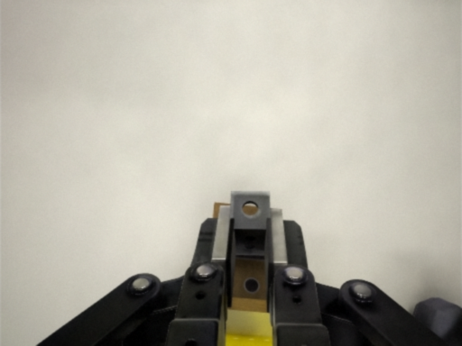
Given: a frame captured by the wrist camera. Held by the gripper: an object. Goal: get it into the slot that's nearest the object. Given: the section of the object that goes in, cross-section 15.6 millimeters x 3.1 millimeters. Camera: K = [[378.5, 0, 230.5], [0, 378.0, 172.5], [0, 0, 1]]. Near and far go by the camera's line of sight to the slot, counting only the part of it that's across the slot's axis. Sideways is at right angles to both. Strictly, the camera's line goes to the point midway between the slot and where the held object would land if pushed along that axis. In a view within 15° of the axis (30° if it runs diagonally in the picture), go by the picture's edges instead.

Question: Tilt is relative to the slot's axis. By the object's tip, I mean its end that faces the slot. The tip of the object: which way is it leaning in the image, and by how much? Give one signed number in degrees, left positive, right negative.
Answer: -8°

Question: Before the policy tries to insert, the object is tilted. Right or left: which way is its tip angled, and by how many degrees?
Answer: Right, 8 degrees

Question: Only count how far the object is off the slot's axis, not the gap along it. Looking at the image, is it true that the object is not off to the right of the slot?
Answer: Yes

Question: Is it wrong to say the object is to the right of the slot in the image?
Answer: Yes

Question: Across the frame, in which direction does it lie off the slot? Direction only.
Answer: left

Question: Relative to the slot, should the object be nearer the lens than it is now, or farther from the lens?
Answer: Farther

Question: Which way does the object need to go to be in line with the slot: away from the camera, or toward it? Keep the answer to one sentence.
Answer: It needs to go away from the camera.

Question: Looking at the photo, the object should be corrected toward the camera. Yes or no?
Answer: No
